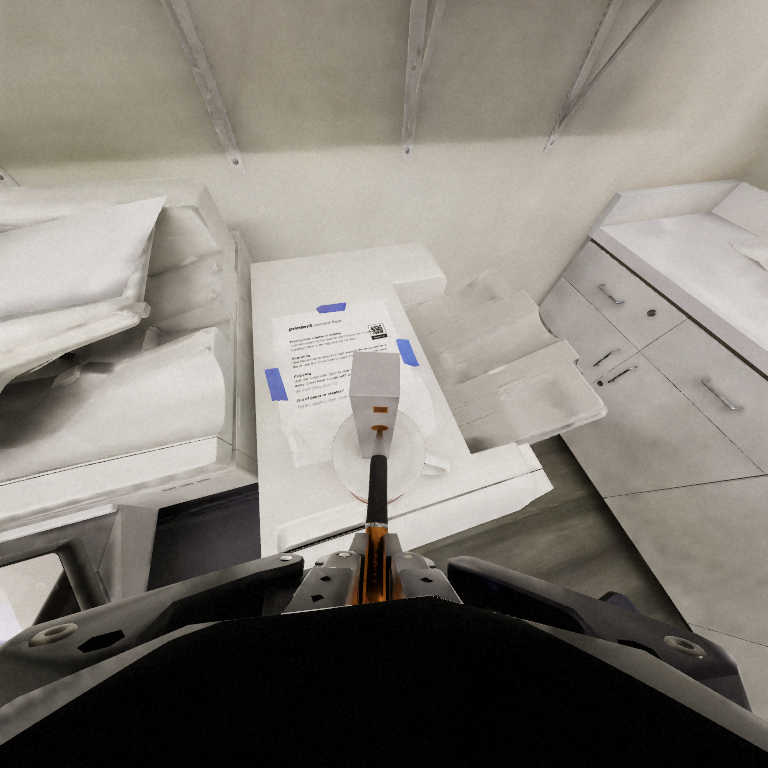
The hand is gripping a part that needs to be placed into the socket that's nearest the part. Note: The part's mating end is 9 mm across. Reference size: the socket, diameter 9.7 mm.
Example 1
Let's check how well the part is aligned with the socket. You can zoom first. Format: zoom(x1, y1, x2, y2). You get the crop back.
zoom(330, 390, 430, 490)
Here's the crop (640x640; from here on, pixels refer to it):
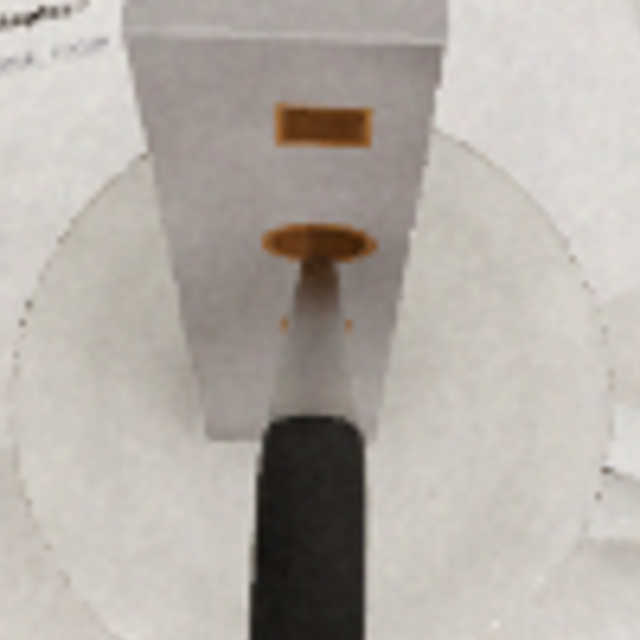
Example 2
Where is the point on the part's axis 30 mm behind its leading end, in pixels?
[309, 557]
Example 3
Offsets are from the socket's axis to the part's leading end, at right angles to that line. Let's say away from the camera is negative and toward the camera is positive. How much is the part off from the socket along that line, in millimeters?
-4 mm
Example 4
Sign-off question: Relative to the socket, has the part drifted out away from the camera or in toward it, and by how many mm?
Out away from the camera, 4 mm
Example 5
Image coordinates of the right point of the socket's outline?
[366, 245]
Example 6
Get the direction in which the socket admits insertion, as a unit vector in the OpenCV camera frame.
[0.03, -0.86, 0.50]
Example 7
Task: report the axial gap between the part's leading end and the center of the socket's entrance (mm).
0 mm
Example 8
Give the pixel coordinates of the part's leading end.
[318, 260]
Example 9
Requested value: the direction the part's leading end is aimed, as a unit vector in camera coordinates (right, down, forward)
[0.02, -0.80, 0.60]
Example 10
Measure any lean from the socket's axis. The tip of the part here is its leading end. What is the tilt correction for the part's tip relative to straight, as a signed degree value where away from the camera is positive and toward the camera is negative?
-6.7°
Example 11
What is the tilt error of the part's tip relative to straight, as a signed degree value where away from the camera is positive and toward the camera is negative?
+6.7°
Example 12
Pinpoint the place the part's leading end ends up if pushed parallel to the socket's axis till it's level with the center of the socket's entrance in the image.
[318, 258]
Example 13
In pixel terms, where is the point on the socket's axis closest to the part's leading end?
[318, 246]
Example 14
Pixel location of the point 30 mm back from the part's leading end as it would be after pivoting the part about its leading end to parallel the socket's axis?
[308, 566]
